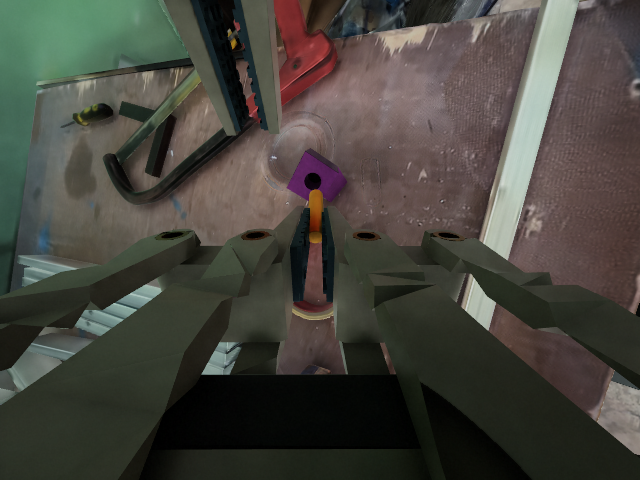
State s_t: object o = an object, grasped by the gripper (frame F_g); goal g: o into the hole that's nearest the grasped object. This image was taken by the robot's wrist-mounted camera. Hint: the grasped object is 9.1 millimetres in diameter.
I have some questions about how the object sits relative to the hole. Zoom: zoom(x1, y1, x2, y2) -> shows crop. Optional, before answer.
zoom(280, 140, 380, 240)
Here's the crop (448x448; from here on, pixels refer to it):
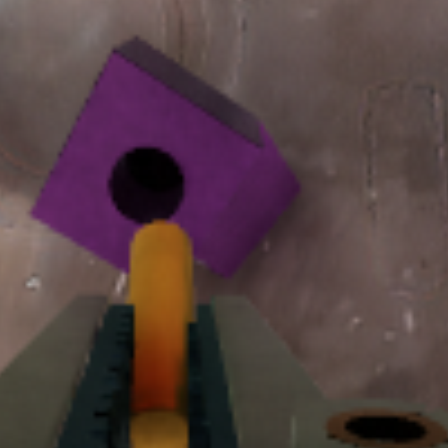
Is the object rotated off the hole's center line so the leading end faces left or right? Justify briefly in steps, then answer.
Leading end at [161, 239]
30 mm back along its center line: [159, 363]
If it were straight, that would be at [142, 306]
The difference has a component of 15.0 px right
At about 8.05 px/mm, that's 15.0 / 8.05 = 1.9 mm
Its tail end leans asin(1.9 / 30) = 4° that way, so its leading end points left
So: left
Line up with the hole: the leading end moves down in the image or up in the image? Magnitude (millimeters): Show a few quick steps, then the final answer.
Leading end at [161, 239], hole at [146, 186]
Gap along the axis ≈ 17.4 mm
Pushed straight in, it lands at [169, 212]
Its miss has a component of 25.9 px down in the image
Scale that way ≈ 6.01 px/mm
Offset = 25.9 / 6.01 = 4.3 mm
So: 4.3 mm up
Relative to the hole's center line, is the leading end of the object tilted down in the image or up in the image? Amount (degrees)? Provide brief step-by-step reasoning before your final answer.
Leading end at [161, 239]
30 mm back along its center line: [159, 363]
If it were straight, that would be at [142, 306]
The difference has a component of 59.9 px down in the image
At about 7.59 px/mm, that's 59.9 / 7.59 = 7.9 mm
Its tail end leans asin(7.9 / 30) = 15° that way, so its leading end points up in the image
So: 15° up
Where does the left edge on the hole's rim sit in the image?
[108, 186]
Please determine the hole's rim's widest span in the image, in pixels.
79
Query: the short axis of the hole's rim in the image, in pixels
76
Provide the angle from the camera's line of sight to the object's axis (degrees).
30
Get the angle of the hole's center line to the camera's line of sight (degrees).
13
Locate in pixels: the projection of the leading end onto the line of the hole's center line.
[136, 210]
